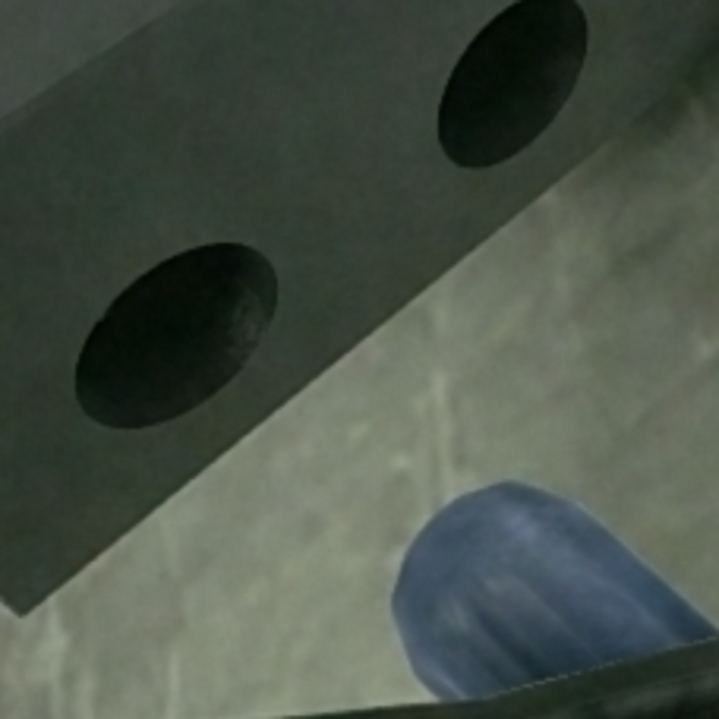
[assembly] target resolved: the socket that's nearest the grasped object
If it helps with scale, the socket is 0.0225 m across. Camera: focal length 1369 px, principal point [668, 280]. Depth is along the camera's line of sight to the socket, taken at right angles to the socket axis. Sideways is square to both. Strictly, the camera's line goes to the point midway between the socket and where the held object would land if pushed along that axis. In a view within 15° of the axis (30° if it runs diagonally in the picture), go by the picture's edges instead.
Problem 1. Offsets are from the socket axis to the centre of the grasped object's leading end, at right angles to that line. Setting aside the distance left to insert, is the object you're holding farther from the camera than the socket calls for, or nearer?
Farther
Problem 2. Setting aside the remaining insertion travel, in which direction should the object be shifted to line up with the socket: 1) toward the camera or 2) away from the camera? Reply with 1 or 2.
1
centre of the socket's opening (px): [182, 337]
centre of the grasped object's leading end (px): [444, 536]
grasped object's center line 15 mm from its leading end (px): [559, 646]
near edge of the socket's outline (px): [127, 286]
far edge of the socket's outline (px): [229, 381]
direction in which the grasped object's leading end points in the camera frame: [-0.73, -0.57, 0.38]
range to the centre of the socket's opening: 14.3 cm
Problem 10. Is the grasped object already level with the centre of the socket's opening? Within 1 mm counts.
no
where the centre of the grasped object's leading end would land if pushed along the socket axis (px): [222, 320]
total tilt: 1°
